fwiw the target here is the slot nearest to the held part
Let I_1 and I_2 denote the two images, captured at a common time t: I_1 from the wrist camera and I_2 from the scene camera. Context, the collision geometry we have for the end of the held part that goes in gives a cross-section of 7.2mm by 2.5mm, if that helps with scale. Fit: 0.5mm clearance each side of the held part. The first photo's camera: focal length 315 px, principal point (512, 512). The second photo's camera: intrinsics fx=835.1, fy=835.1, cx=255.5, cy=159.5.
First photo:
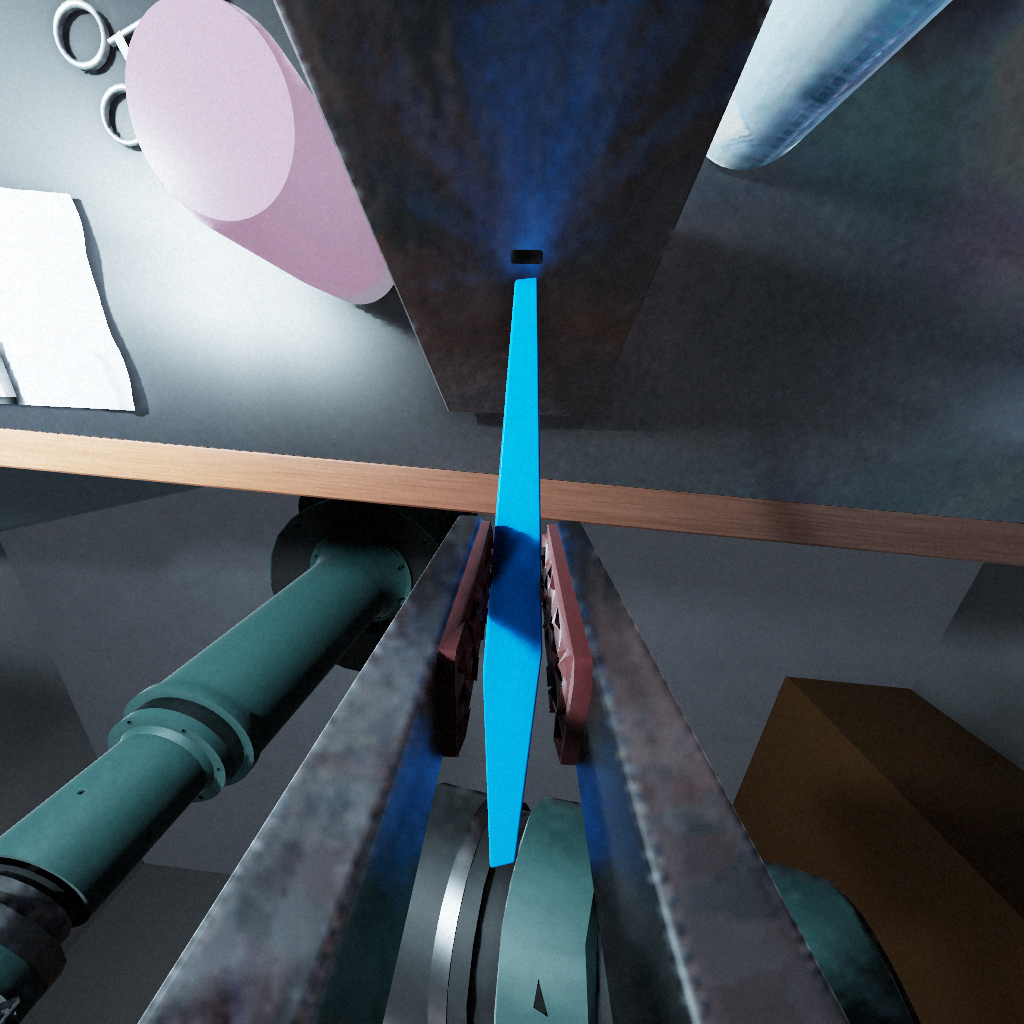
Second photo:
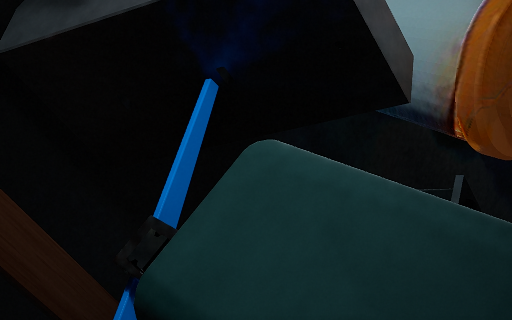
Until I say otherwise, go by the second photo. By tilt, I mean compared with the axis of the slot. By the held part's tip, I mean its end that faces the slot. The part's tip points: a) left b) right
b

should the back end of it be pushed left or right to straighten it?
right

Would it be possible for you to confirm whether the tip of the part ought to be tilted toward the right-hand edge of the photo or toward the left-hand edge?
It ought to be tilted toward the left-hand edge.

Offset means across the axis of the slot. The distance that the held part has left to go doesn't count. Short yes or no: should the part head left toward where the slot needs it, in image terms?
No

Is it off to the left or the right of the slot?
left

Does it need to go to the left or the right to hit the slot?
right

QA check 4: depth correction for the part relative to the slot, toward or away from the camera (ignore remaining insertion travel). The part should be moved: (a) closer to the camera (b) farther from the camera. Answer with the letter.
a

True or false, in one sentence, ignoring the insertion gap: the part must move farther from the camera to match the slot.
False, it must not move farther from the camera.

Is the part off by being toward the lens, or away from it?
Away from the lens, 3.4 mm.

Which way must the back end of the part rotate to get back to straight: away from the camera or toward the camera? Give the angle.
Toward the camera, 4°
